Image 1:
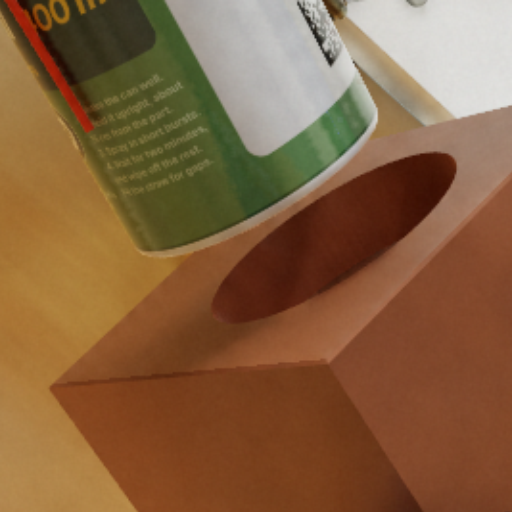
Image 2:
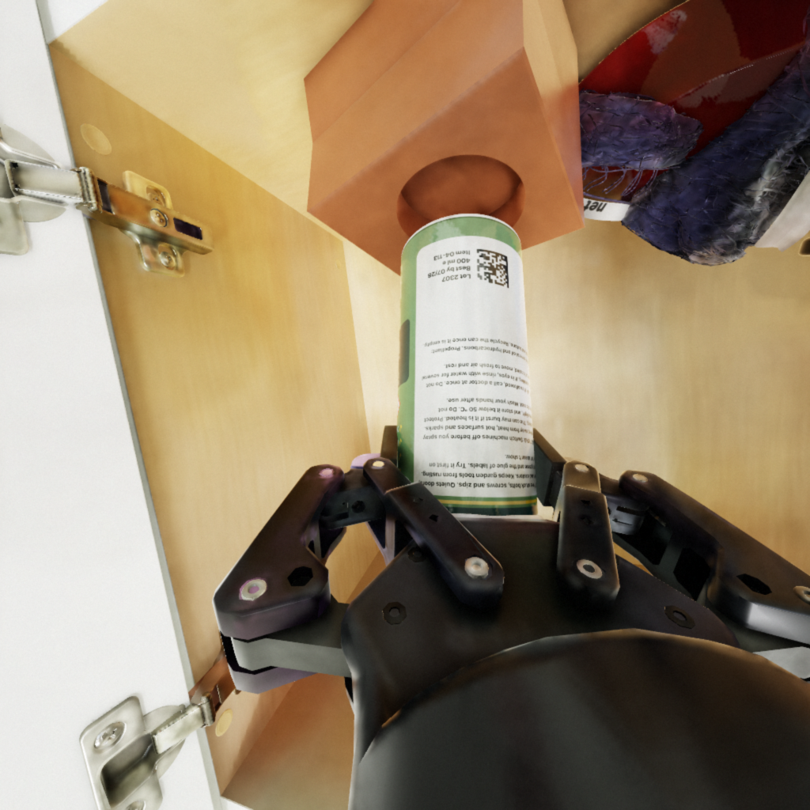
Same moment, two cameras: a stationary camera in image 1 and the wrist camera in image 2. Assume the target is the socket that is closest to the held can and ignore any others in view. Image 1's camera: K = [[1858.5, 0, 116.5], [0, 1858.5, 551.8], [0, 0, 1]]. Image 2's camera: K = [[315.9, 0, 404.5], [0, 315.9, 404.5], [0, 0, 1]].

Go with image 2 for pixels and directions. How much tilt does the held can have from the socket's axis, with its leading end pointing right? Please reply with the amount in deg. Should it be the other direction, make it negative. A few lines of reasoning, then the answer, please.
Leading end at [459, 257]
50 mm back along its center line: [460, 341]
If it were straight, that would be at [458, 343]
The difference has a component of 2.2 px right
At about 1.92 px/mm, that's 2.2 / 1.92 = 1.1 mm
Its tail end leans asin(1.1 / 50) = 1° that way, so its leading end points left
So: -1
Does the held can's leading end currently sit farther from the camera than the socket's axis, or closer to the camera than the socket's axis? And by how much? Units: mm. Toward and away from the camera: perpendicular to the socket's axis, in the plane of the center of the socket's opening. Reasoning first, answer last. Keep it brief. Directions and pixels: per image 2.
Image 2: leading end at [459, 257], socket at [458, 212]
Image 1: leading end at [257, 184], socket at [330, 236]
Let g be the gap along the axis, d the offset away from image 2's camera, and s the offset to the right in image 2
s ≈ 0.6 mm
In image 2 it looks 21.3 mm out along the axis: 0.77 g + 0.63 d = 21.3
In image 1 it looks -8.0 mm across the axis (right is positive): -1.0 d + 0.09 s = -8.0
Solving: g = 21.1 mm, d = 8.1 mm
So: Farther, 8.1 mm
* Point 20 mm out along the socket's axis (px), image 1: [287, 167]
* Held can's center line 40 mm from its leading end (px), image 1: [174, 34]
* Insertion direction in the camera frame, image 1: [0.55, 0.75, 0.36]
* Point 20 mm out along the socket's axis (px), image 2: [458, 246]
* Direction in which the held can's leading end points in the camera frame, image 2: [0.02, -0.98, 0.20]
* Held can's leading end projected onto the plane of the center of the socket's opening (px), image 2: [459, 223]
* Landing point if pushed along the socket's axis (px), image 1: [303, 256]
